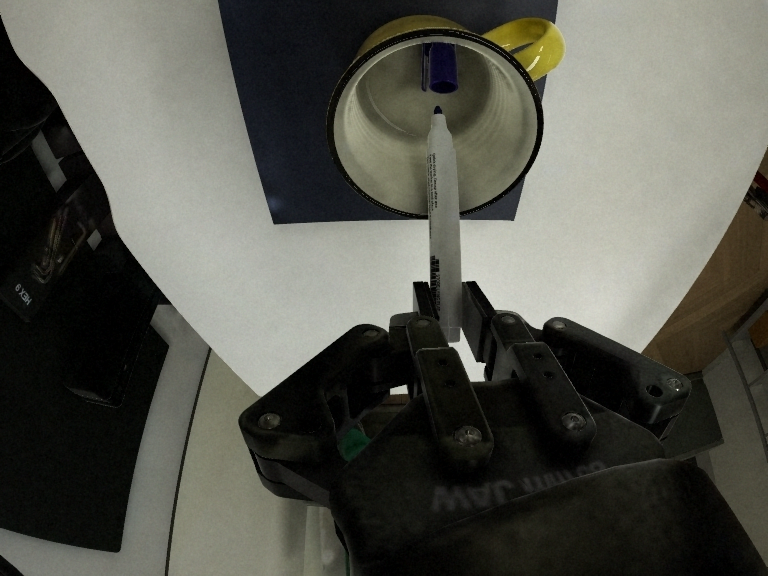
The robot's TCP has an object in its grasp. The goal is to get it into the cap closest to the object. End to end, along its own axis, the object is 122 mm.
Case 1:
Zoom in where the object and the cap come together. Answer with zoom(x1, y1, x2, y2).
zoom(370, 70, 480, 180)
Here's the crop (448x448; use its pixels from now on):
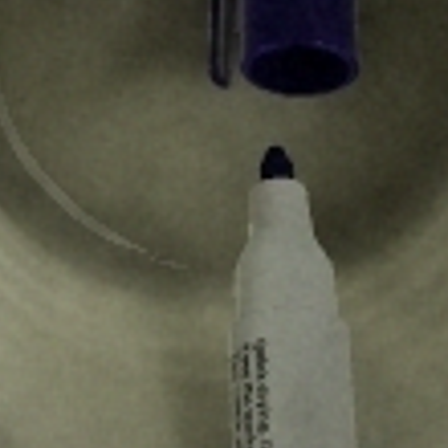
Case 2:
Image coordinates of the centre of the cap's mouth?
(299, 70)
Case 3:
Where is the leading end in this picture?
(275, 146)
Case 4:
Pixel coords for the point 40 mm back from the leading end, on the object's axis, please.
(292, 417)
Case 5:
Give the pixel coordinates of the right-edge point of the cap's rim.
(350, 71)
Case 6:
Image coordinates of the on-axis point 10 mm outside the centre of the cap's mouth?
(301, 135)
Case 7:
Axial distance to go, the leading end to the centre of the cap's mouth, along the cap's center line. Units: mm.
10 mm
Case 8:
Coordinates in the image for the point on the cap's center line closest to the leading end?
(301, 135)
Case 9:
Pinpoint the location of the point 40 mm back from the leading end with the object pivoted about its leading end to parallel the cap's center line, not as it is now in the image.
(275, 431)
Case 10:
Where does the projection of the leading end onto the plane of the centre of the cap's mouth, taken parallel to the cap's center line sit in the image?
(274, 81)
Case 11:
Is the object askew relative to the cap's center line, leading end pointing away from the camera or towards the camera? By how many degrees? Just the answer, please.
Away, 7°
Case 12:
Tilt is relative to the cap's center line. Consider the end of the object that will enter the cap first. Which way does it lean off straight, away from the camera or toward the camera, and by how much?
Away from the camera, 7°
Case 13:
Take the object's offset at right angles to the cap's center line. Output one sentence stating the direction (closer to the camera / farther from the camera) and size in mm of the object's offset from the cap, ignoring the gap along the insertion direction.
The object is 3 mm farther from the camera.
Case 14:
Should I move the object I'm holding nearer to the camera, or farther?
I should move it nearer.
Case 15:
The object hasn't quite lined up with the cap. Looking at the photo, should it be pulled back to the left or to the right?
It should be pulled back to the right.
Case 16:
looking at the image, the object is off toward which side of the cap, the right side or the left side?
the left side
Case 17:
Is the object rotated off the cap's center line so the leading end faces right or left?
Left
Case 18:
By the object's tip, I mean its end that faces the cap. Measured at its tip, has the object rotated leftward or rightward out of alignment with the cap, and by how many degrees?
Leftward, 3°
